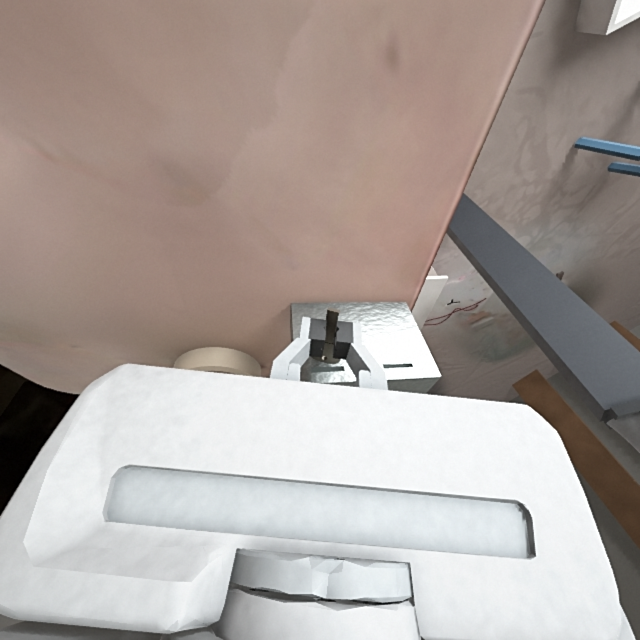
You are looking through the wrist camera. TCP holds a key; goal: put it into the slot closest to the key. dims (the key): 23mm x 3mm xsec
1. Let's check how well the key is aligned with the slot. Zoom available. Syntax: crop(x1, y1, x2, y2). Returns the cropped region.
crop(290, 290, 400, 400)
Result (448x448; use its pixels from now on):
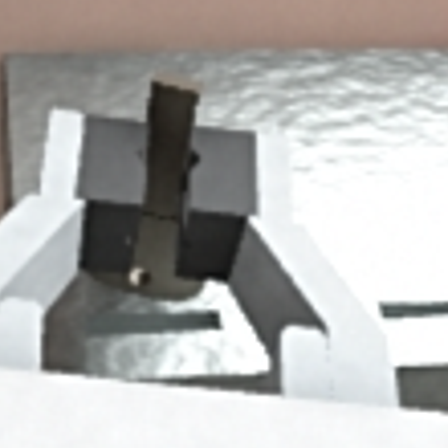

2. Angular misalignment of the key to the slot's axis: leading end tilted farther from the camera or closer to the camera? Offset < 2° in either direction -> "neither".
neither

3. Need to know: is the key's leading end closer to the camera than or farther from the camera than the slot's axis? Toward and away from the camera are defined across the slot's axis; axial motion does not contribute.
farther

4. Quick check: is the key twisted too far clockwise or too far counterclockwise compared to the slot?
clockwise

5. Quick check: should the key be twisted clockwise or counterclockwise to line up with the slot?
counterclockwise

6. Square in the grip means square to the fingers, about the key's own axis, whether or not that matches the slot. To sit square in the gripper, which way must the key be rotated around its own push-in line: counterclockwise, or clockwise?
It must be rotated counterclockwise, by 10 degrees.

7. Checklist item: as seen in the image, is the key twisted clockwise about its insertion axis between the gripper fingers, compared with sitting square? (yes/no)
Yes
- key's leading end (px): x=137, y=287
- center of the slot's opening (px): x=154, y=323
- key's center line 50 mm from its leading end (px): x=173, y=100
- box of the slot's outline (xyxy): [85, 309, 224, 337]
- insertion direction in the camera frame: [-0.11, 0.66, 0.75]
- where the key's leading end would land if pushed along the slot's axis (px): x=136, y=293
